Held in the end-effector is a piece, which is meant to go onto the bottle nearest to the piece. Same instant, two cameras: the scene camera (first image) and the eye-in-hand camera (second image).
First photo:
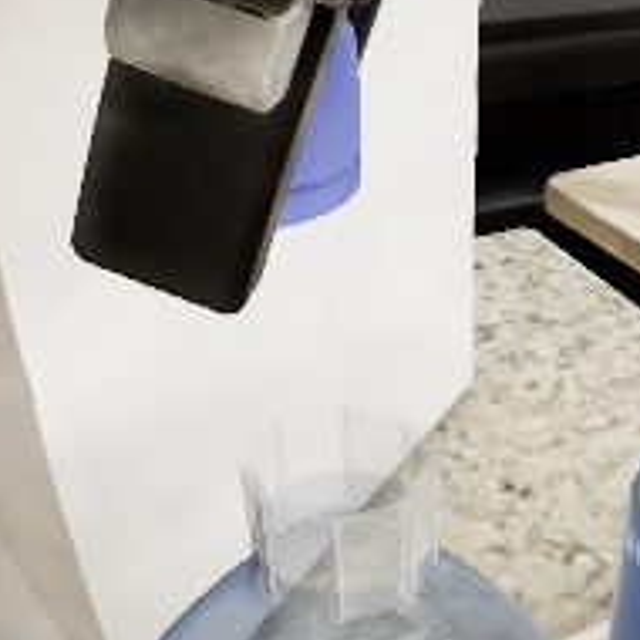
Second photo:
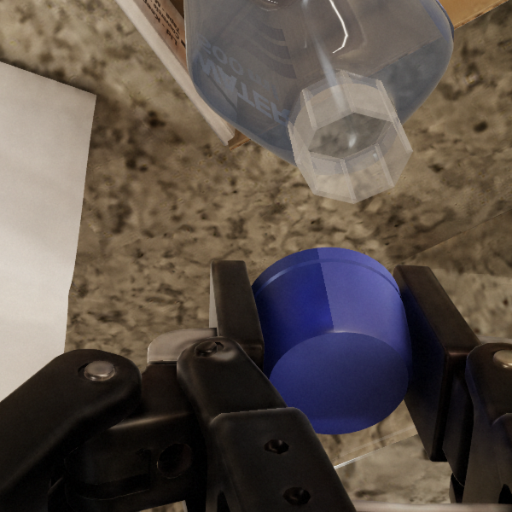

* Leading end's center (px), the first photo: [234, 181]
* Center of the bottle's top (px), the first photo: [339, 460]
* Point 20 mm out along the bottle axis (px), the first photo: [333, 328]
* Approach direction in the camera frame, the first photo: [-0.09, 0.85, 0.52]
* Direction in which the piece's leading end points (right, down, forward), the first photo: [-0.16, 0.85, 0.51]
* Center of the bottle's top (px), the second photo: [354, 156]
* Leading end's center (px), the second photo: [321, 308]
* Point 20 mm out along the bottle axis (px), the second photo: [371, 209]
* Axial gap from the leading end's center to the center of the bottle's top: 33.9 mm
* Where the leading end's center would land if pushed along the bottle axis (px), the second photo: [300, 208]
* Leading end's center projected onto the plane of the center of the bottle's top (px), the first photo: [252, 405]
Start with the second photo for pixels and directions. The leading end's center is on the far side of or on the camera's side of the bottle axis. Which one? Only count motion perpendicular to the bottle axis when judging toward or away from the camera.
Far side
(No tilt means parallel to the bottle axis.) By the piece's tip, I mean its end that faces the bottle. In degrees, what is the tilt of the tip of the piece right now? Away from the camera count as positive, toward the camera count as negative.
+4.1°
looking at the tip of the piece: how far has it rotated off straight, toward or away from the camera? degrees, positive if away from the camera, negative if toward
+4.1°
